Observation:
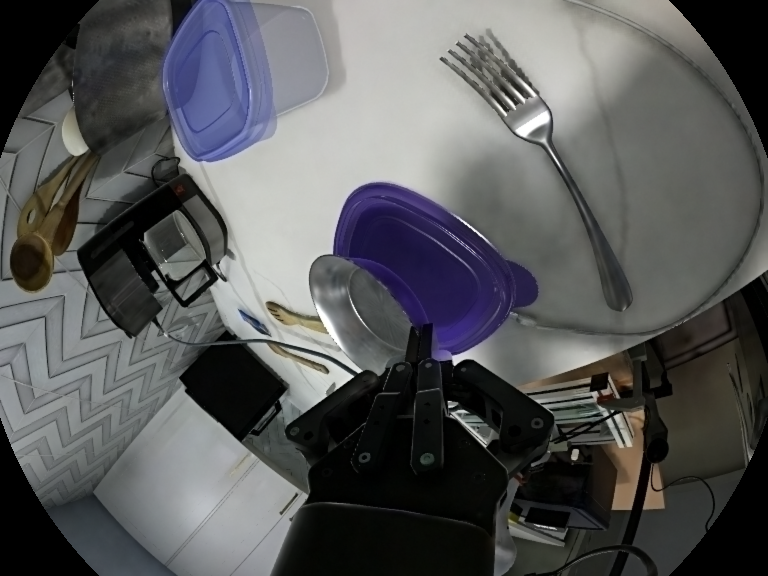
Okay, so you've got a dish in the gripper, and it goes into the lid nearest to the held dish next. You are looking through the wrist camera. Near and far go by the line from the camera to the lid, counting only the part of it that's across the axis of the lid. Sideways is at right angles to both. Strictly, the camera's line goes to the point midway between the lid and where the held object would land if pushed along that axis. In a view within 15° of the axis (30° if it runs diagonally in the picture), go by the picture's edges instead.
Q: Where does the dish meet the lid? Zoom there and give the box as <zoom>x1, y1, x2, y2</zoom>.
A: <zoom>310, 100, 620, 410</zoom>
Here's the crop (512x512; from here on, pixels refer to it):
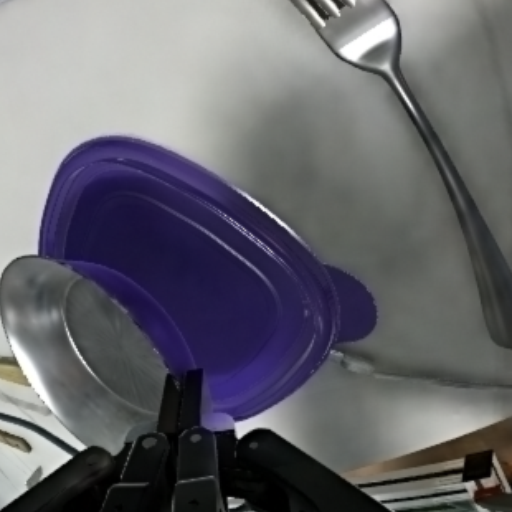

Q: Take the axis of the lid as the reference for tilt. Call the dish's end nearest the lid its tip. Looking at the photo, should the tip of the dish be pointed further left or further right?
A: It should be pointed further left.

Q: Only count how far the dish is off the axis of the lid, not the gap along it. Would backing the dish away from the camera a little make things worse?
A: Yes

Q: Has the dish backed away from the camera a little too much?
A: Yes

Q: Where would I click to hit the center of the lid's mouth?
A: [156, 313]

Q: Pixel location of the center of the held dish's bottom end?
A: [124, 348]

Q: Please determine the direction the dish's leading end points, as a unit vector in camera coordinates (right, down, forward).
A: [0.67, -0.49, 0.56]

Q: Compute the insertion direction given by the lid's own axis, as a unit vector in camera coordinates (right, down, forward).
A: [0.53, -0.62, 0.58]

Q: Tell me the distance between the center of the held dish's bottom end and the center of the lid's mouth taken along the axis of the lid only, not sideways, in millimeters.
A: 26.1 mm

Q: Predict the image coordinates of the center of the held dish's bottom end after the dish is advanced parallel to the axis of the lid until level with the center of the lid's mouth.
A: [149, 316]
